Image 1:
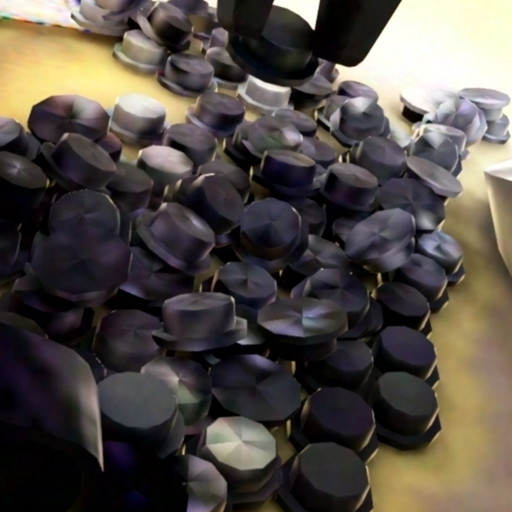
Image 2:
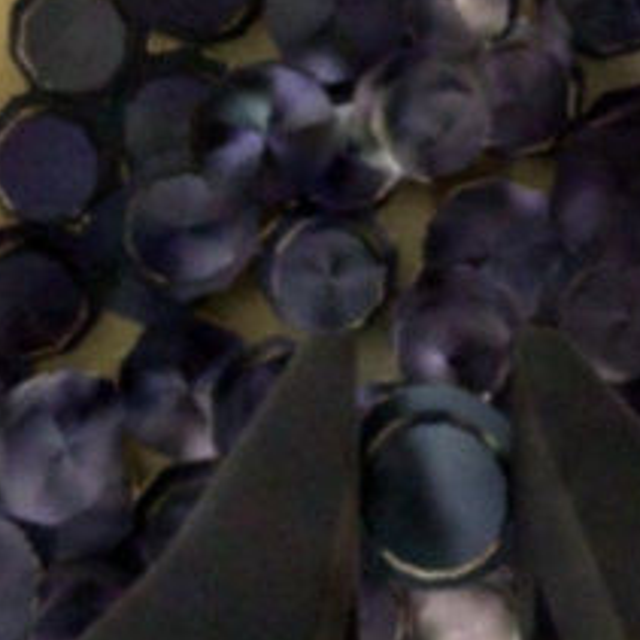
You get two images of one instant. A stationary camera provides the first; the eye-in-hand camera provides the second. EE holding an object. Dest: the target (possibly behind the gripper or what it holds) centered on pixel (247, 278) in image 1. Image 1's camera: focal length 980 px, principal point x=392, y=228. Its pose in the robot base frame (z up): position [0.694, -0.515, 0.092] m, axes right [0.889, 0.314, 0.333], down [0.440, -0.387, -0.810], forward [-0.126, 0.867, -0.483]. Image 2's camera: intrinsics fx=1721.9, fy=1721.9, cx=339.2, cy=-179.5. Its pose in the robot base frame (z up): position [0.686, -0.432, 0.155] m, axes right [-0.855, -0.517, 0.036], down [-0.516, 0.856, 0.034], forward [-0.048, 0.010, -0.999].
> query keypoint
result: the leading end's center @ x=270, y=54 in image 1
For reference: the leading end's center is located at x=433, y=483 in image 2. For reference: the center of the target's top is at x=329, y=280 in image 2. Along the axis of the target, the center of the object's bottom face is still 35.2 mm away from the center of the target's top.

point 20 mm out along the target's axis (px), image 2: x=336, y=359
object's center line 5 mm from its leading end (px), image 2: x=436, y=497
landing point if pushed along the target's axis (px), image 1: x=208, y=259
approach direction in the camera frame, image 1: [-0.33, 0.81, 0.48]
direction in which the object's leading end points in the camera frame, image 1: [-0.41, 0.66, 0.63]

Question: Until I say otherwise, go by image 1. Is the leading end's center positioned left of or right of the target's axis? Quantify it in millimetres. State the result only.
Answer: left, 7 mm
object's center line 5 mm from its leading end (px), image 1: x=283, y=26
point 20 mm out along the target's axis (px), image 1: x=284, y=168

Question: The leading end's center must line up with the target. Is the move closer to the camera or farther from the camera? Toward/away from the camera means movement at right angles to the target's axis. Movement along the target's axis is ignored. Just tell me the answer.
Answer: closer

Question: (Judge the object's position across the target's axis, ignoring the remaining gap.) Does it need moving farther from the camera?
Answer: No.

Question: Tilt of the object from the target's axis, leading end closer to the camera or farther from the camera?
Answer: farther

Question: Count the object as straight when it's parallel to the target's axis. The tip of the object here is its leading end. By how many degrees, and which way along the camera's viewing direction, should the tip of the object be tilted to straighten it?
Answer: 12° toward the camera

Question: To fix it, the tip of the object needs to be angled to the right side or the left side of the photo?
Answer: It needs to be angled to the right side.
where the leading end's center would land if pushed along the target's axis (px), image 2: x=397, y=315
